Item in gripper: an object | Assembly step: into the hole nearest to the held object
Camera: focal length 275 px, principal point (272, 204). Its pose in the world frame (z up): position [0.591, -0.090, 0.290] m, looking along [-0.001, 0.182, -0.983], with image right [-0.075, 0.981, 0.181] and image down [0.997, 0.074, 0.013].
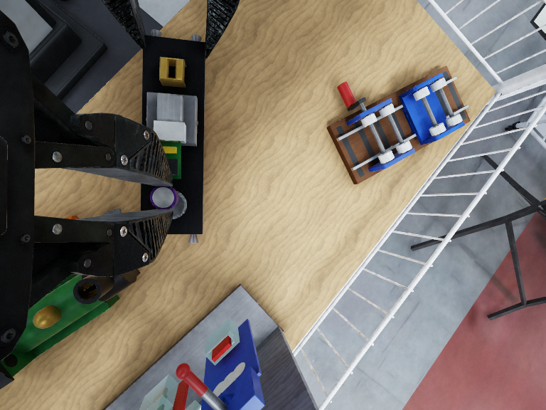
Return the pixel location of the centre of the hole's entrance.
(170, 204)

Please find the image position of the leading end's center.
(166, 197)

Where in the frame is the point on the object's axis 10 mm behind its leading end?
(163, 197)

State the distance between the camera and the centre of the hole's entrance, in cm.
23.1 cm

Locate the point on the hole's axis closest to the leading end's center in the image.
(168, 204)

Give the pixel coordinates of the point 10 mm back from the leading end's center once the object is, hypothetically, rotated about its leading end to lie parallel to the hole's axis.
(163, 197)

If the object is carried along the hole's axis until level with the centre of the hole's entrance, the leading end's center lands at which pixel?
(168, 197)

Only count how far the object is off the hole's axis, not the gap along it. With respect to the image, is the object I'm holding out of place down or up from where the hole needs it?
up

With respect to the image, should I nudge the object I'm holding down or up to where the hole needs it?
down

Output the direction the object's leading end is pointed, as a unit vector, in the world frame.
[0.00, 0.00, -1.00]

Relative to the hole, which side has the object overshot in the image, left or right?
Left

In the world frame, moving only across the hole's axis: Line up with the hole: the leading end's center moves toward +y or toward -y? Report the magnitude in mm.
+y, 1.9 mm
